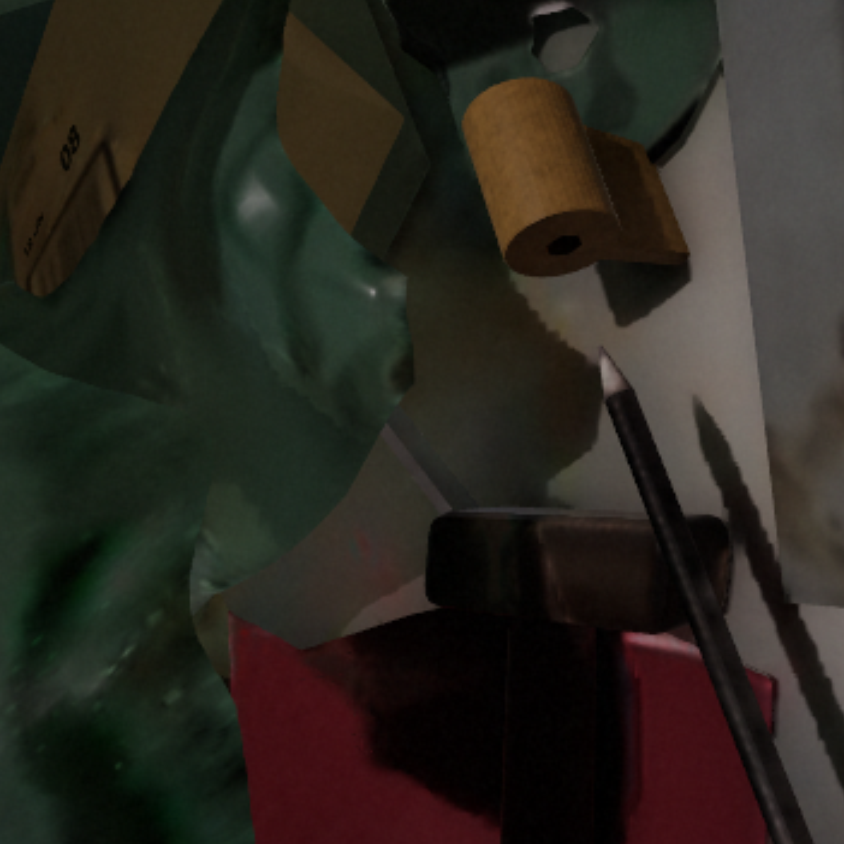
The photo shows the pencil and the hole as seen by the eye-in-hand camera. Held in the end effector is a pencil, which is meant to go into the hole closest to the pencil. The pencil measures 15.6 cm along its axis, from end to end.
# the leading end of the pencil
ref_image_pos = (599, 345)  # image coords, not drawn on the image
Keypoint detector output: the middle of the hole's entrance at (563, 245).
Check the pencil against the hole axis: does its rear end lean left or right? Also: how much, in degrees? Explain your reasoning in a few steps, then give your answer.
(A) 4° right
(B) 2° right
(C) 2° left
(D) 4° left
Leading end at (599, 345)
50 mm back along its center line: (685, 567)
If it were straight, that would be at (677, 570)
The difference has a component of 8.8 px right
At about 5.2 px/mm, that's 8.8 / 5.2 = 1.7 mm
Its rear end leans asin(1.7 / 50) = 2° that way, so its leading end points left
Answer: B

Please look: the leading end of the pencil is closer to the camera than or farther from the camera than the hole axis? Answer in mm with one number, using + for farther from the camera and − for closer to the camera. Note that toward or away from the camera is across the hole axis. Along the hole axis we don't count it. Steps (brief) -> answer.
Leading end at (599, 345), hole at (563, 245)
Gap along the axis ≈ 26.4 mm
Pushed straight in, it lands at (563, 241)
Its miss has a component of 3.5 px closer to the camera
Scale that way ≈ 2.32 px/mm
Offset = 3.5 / 2.32 = 1.5 mm
Answer: -1.5
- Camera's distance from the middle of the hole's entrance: 18.6 cm
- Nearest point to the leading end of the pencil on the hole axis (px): (599, 348)
